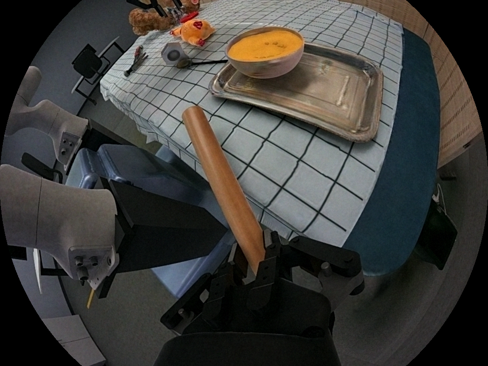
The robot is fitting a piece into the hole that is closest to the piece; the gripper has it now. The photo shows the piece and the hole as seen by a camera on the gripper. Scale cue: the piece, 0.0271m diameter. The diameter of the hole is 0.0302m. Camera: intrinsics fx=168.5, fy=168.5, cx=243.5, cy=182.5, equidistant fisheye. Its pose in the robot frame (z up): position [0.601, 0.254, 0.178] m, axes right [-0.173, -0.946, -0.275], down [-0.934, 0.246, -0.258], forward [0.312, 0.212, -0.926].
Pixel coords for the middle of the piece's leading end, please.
(191, 113)
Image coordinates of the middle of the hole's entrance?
(173, 55)
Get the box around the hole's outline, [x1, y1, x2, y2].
[167, 49, 180, 61]
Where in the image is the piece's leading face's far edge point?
(193, 119)
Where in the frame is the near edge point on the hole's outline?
(172, 50)
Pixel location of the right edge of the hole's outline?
(179, 53)
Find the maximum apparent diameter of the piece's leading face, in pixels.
22
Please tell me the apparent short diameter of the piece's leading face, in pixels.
13
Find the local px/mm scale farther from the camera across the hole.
0.4
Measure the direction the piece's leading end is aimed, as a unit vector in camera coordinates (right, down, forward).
[-0.44, -0.88, 0.15]
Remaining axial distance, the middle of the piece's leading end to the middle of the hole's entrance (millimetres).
Unclear from this far: probably 236 to 280 mm. A closer look would help.
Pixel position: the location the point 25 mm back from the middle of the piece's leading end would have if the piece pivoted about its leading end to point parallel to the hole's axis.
(196, 126)
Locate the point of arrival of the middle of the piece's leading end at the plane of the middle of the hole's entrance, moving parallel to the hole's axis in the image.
(172, 51)
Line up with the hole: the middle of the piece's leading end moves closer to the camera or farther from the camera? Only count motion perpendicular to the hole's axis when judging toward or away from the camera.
Farther
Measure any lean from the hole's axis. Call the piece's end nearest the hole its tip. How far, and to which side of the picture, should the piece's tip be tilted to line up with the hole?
4° to the right
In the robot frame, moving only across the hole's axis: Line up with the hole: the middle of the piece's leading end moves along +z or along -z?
-z
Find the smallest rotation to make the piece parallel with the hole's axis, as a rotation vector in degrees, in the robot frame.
[-3, 12, 0]
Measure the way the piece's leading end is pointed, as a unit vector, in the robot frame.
[0.95, 0.23, 0.21]
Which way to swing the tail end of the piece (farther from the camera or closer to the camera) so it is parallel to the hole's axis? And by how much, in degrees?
12 degrees closer
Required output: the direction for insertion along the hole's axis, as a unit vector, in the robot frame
[0.97, 0.24, 0.00]
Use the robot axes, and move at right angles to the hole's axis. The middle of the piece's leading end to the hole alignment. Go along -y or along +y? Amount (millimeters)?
Hard to tell from this view: somewhere between 1.0 mm -y and 9.0 mm +y. A closer look or another angle would help.
